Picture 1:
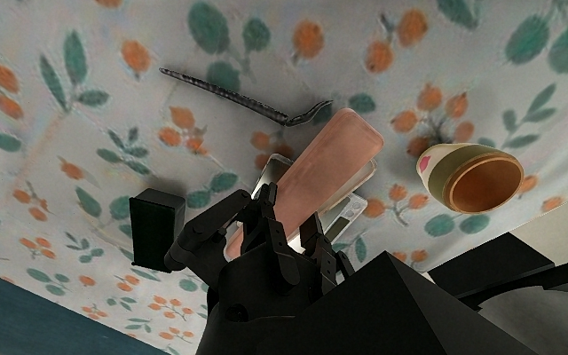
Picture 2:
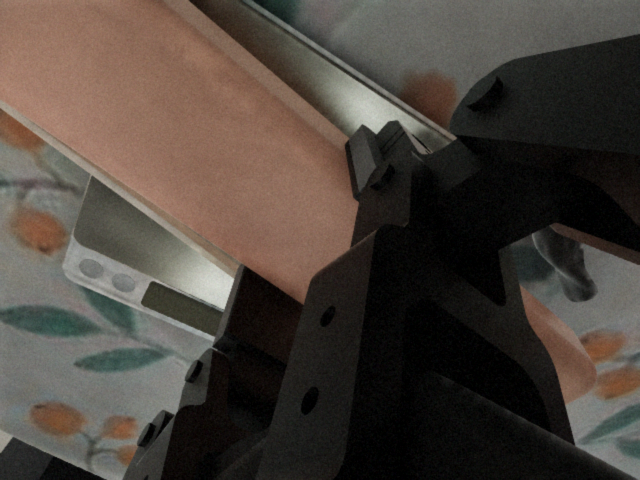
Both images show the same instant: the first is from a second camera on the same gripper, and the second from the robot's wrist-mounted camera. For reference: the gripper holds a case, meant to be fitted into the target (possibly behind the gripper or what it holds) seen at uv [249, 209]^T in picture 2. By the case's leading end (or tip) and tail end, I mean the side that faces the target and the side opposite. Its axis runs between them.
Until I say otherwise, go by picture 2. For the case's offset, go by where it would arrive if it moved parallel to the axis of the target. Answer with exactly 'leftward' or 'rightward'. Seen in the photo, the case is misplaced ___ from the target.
rightward

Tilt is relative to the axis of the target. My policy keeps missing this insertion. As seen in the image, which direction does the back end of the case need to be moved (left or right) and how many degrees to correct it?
Right, 2 degrees

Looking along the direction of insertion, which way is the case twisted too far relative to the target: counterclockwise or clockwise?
counterclockwise

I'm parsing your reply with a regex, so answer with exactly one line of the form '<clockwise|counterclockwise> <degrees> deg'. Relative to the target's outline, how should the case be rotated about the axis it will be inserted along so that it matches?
clockwise 5 deg
